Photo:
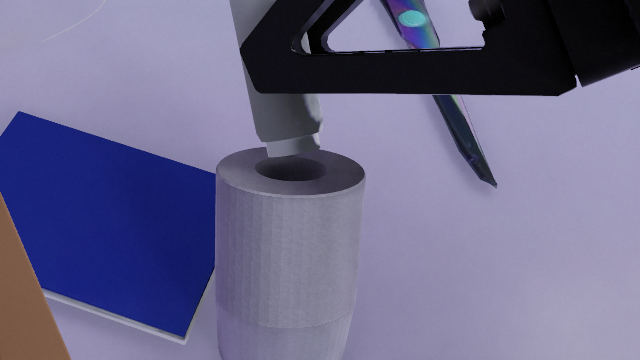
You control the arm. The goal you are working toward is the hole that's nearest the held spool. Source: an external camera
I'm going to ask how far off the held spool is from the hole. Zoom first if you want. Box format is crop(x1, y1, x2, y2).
crop(70, 0, 390, 320)
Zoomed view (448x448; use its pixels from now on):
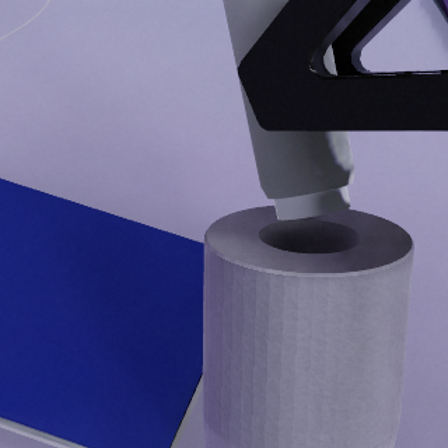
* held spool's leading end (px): (314, 213)
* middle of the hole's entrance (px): (309, 236)
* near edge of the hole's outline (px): (309, 253)
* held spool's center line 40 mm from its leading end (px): (274, 7)
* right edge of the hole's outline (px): (361, 238)
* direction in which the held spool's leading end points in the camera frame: [0.19, 0.97, 0.14]
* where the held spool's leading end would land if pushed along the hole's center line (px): (313, 236)
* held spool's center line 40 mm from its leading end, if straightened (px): (324, 4)
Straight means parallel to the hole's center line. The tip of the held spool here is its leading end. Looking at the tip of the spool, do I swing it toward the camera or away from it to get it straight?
Away
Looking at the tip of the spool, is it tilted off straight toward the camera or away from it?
Toward
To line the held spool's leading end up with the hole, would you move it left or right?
left
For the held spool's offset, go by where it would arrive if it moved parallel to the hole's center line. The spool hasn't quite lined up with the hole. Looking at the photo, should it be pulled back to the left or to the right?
It should be pulled back to the left.
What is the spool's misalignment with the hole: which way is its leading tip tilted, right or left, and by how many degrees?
Right, 14 degrees
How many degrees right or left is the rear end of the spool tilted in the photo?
14° left.
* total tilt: 18°
